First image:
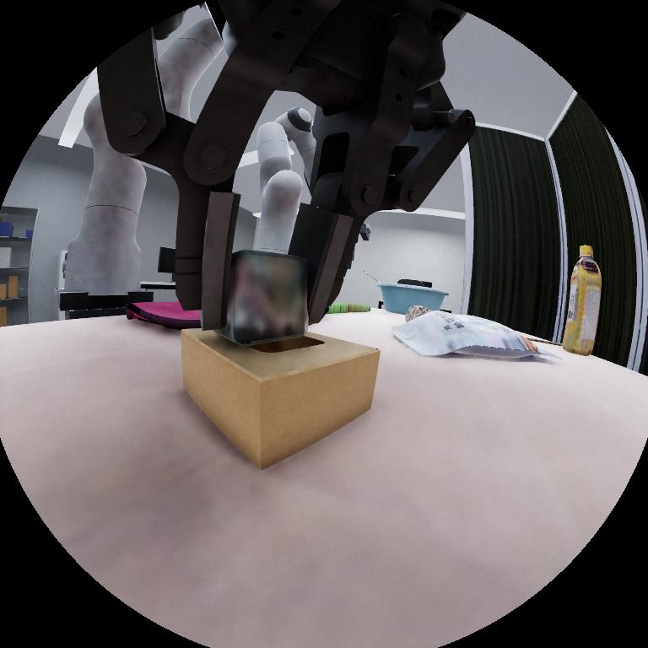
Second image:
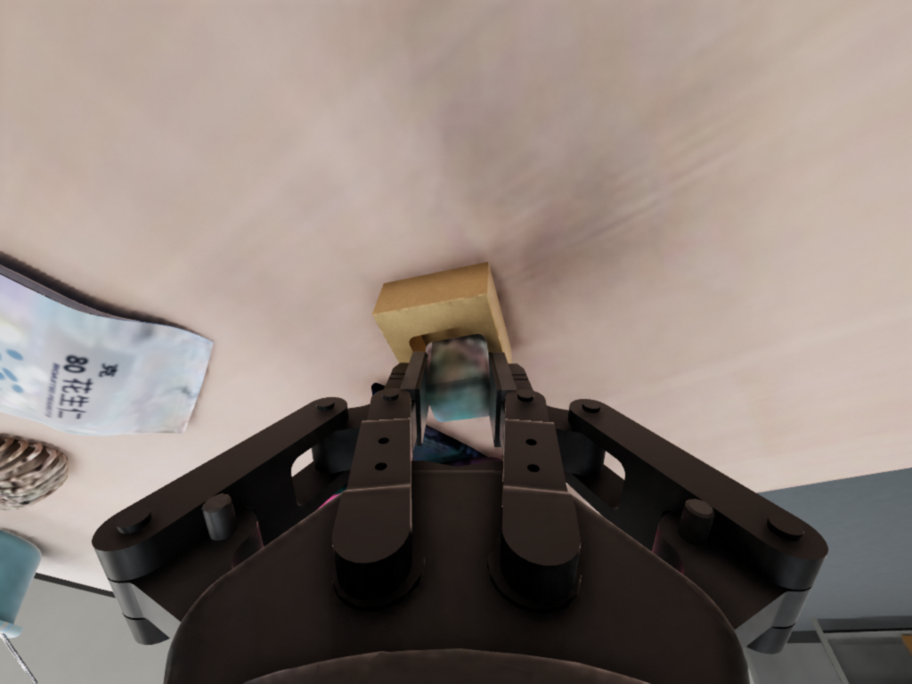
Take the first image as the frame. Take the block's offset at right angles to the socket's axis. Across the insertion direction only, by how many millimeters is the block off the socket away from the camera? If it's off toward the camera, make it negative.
-3.5 mm
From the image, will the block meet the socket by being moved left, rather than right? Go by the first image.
No
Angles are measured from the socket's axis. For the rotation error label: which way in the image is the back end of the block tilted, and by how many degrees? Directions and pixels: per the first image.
Left, 4°
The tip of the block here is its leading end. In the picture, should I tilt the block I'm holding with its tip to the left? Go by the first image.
Yes
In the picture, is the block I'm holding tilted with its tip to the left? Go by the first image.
No
